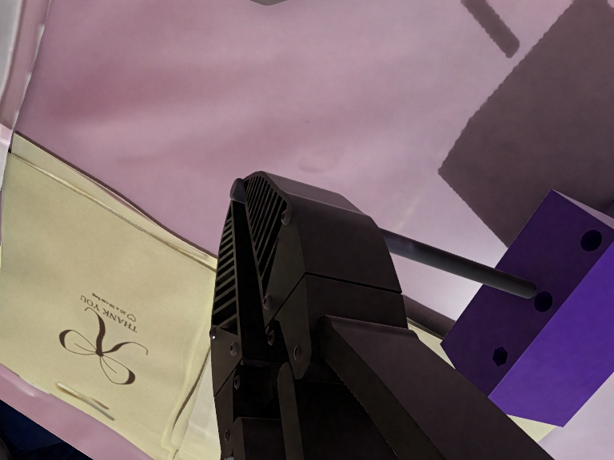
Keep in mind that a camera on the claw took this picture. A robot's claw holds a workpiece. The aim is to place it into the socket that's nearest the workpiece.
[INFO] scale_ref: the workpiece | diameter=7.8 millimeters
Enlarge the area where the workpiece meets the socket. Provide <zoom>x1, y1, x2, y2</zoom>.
<zoom>480, 240, 580, 340</zoom>
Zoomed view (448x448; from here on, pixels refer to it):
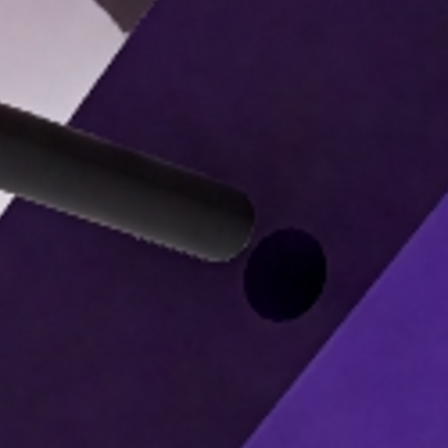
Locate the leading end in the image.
(227, 224)
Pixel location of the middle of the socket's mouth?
(284, 274)
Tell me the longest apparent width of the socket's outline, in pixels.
97 px
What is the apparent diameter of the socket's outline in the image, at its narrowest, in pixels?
80 px
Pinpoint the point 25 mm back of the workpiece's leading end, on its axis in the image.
(39, 160)
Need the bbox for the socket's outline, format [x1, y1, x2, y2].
[244, 228, 326, 321]
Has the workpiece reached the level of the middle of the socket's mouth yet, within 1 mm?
No
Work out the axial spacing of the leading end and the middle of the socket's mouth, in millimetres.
5.8 mm
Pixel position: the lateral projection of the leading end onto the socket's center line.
(242, 259)
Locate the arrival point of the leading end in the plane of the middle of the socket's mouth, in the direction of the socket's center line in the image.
(268, 240)
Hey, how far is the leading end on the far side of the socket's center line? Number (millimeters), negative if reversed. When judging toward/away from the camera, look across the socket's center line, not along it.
3.2
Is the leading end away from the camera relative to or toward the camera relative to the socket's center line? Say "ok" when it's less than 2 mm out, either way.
Away
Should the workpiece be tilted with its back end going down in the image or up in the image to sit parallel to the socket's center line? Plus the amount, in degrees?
Up, 1 degree
